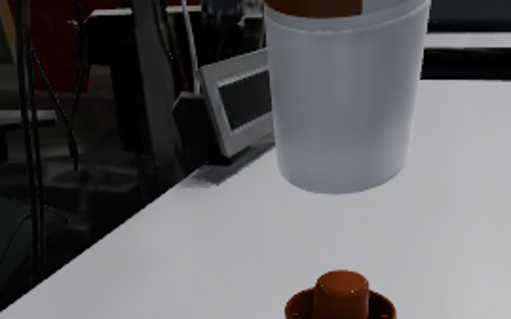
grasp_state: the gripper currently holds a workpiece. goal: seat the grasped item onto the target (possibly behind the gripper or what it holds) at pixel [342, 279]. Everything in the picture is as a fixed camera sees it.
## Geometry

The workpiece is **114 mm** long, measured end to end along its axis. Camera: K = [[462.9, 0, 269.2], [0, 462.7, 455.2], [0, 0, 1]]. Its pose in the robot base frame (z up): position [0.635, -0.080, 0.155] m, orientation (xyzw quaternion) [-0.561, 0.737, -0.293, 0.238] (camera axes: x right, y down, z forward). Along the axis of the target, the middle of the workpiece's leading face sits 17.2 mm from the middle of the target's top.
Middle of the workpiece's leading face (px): (341,158)
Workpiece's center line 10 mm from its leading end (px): (344,69)
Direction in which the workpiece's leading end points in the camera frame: [0.11, 0.50, 0.86]
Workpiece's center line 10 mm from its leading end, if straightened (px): (349,63)
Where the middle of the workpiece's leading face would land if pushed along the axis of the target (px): (332,280)
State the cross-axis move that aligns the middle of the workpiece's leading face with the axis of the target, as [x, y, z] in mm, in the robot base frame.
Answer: [-0.4, -1.7, 0.0]
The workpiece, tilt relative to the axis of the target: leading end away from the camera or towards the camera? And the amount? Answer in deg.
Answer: Away, 14°
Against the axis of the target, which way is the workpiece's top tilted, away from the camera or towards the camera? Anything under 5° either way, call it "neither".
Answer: Towards
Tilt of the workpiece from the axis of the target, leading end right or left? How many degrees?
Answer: Right, 3°
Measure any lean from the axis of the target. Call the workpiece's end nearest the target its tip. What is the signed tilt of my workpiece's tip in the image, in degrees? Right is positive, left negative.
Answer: 3°
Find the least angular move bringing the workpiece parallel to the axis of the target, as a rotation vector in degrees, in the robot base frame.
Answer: [8, 12, 0]
